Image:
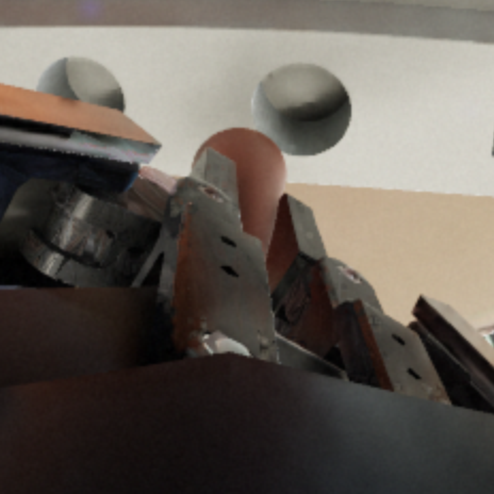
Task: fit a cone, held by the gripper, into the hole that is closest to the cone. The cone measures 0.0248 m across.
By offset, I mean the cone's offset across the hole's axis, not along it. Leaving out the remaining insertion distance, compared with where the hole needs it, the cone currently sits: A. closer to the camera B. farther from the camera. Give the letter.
B
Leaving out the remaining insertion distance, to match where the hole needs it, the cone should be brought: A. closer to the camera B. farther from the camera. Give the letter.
A
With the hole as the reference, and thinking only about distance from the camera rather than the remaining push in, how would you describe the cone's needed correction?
Closer to the camera
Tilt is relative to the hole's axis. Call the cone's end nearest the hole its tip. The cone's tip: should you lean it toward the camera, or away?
toward
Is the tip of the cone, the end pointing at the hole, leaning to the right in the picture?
No
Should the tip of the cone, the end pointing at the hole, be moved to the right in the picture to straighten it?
Yes
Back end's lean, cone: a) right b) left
a
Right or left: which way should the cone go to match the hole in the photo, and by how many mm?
Right, 12.2 mm
